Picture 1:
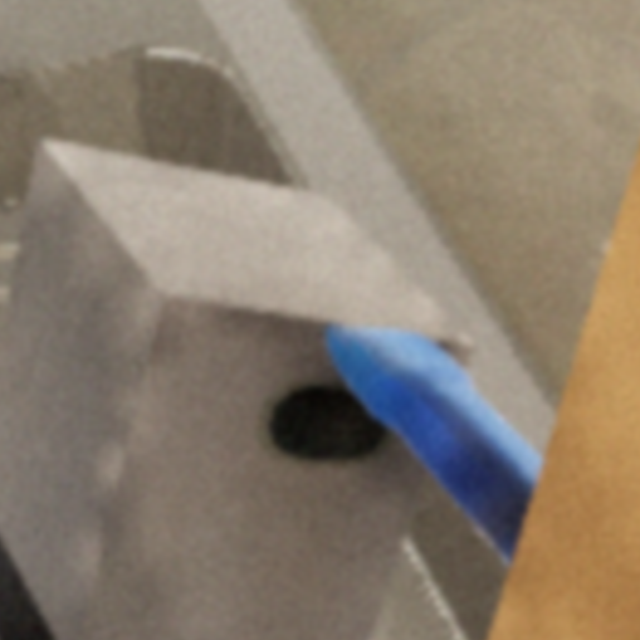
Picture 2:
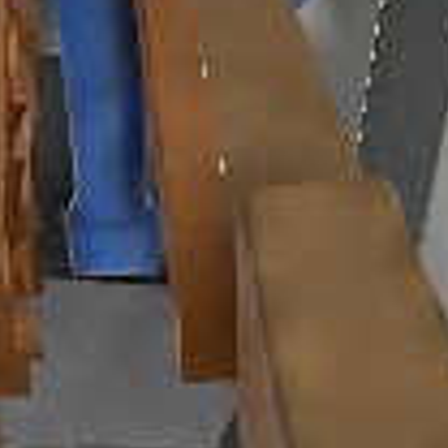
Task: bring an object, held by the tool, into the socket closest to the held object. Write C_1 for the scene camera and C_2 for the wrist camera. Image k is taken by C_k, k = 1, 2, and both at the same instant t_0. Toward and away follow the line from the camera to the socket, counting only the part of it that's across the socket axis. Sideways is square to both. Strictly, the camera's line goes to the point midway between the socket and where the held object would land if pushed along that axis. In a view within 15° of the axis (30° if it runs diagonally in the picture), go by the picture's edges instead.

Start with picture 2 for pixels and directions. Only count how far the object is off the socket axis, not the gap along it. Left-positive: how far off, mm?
-2.3 mm
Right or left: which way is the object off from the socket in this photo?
It's off to the right.
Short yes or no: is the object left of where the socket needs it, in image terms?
No
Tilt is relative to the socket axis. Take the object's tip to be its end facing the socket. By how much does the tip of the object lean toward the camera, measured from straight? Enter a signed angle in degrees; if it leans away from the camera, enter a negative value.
3°
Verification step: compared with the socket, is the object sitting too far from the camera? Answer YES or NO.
NO
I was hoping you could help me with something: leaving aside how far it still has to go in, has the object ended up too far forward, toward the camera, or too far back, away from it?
forward
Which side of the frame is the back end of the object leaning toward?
Left
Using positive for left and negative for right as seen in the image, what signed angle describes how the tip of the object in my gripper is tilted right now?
-13°
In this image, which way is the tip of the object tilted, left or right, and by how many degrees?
Right, 13 degrees
